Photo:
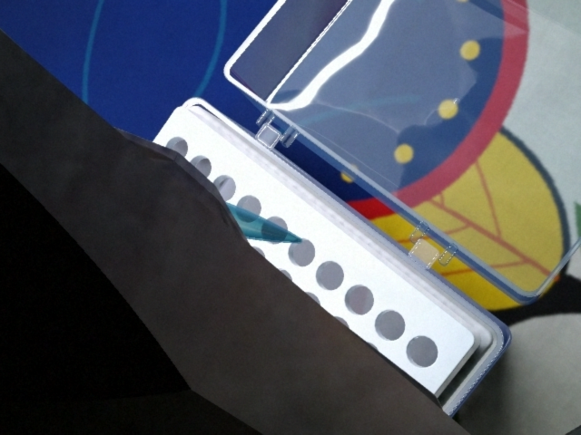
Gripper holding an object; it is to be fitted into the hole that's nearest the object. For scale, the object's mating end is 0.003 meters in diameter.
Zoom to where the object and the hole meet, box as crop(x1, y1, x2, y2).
crop(250, 190, 350, 290)
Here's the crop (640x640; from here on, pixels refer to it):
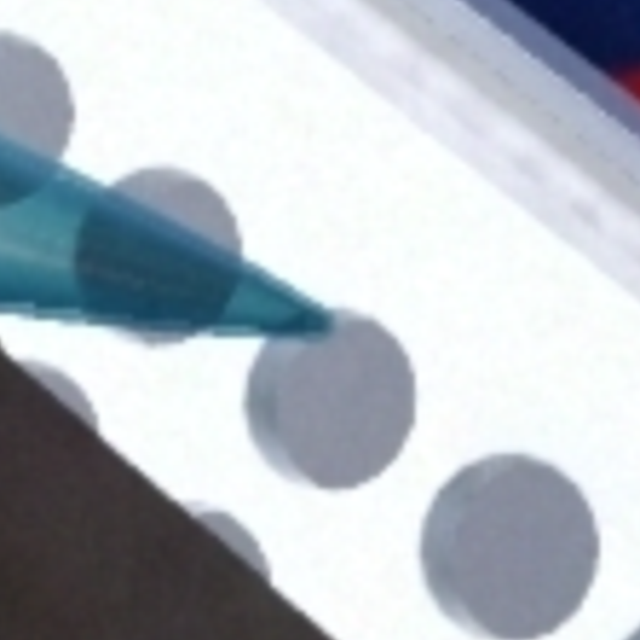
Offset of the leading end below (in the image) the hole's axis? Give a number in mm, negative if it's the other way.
-3
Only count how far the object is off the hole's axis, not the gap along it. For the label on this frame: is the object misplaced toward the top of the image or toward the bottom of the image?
Top
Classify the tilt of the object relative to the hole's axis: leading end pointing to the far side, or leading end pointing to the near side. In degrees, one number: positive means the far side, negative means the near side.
+0.4
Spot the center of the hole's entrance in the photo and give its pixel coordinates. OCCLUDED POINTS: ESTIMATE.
(330, 400)
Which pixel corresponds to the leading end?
(320, 323)
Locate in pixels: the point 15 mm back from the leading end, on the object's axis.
(186, 283)
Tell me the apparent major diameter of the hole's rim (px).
183 px
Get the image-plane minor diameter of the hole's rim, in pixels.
168 px
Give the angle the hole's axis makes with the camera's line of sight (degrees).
21.7°
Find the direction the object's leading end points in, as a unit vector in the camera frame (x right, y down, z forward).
[0.37, 0.13, 0.92]
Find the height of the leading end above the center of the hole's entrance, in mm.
2 mm
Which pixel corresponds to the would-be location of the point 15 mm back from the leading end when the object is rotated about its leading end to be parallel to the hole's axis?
(184, 282)
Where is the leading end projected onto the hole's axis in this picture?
(310, 395)
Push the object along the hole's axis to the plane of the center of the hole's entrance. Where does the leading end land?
(339, 329)
